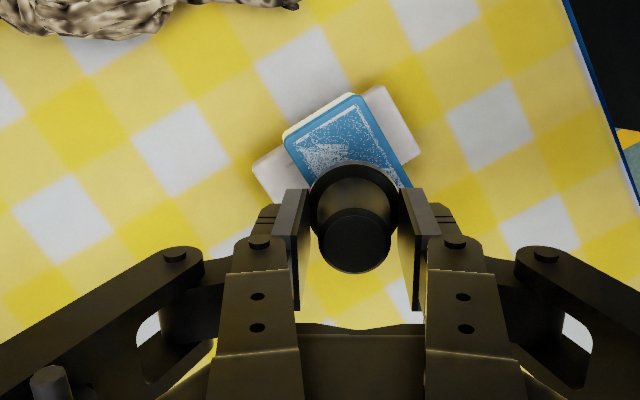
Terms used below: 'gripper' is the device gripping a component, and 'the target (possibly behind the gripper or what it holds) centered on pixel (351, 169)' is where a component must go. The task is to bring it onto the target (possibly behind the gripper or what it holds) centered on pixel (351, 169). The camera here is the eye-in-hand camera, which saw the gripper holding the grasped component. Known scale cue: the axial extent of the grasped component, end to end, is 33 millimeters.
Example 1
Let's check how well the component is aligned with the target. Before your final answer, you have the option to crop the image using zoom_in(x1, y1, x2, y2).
zoom_in(210, 60, 520, 370)
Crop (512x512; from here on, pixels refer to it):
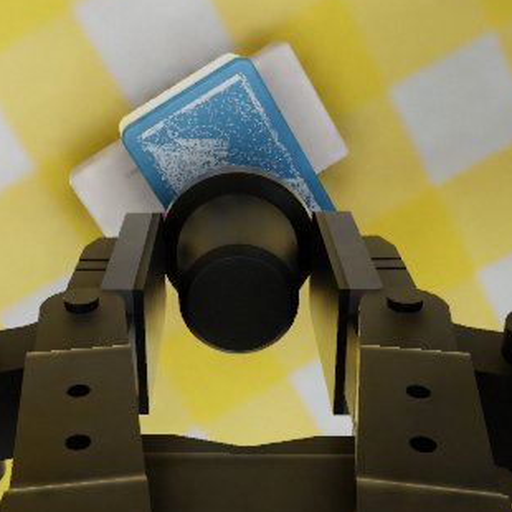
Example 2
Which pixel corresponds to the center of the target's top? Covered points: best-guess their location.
x=234, y=180
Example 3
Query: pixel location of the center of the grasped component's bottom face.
x=237, y=237
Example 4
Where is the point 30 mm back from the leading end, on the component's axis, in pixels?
x=239, y=296
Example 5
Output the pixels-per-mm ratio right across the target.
4.7
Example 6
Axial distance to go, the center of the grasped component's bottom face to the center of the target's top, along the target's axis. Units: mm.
Unclear when looking along the axis: roughly 0 to 11 mm. A look from the side would settle it.
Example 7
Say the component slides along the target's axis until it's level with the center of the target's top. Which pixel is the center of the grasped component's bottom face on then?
x=232, y=230
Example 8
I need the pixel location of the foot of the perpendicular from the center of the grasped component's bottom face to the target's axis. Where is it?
x=238, y=185
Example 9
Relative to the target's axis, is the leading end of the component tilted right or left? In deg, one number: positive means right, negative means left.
9
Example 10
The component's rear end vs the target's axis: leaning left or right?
Left
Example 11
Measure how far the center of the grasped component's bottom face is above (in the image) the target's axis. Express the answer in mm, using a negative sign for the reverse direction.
-11
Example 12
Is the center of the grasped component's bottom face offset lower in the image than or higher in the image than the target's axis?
Lower
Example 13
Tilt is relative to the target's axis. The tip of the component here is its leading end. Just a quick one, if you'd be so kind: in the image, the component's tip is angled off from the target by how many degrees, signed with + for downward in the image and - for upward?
-4°
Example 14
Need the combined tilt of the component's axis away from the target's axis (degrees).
10°
